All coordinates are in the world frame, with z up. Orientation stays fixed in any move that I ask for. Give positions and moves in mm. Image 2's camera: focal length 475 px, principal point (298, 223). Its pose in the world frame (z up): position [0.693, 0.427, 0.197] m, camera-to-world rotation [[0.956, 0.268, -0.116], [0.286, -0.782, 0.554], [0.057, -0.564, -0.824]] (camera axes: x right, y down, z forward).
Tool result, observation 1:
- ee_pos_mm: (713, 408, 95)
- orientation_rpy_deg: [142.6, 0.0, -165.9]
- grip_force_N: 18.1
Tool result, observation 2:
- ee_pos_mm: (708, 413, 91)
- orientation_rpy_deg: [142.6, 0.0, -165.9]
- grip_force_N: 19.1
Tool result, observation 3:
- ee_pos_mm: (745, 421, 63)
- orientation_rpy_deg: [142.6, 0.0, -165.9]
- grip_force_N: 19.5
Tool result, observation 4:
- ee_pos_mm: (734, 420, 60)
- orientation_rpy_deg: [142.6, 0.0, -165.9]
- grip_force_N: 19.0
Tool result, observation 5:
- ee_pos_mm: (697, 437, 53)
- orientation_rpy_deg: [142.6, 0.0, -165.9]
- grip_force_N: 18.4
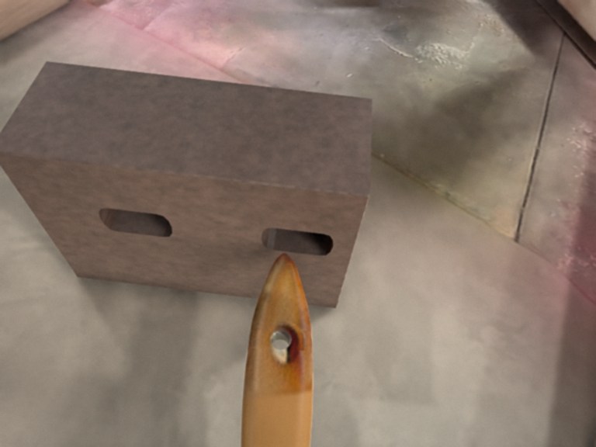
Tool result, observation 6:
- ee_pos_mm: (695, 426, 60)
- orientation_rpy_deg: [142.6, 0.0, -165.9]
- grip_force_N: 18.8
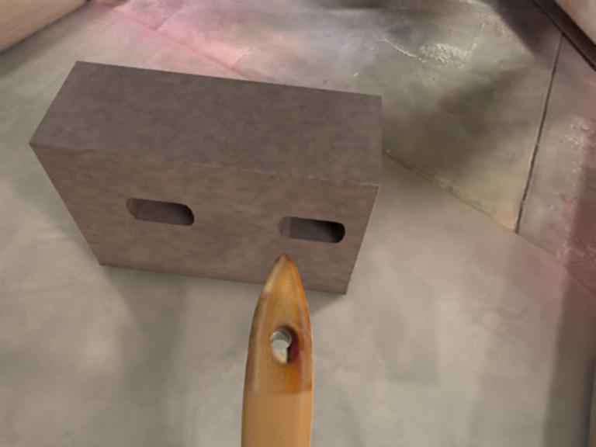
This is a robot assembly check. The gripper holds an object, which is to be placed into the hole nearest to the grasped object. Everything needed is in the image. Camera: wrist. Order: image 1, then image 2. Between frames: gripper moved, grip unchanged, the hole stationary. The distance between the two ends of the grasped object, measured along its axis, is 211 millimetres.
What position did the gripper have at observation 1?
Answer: (713, 408, 95)
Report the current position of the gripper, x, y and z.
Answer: (695, 426, 60)
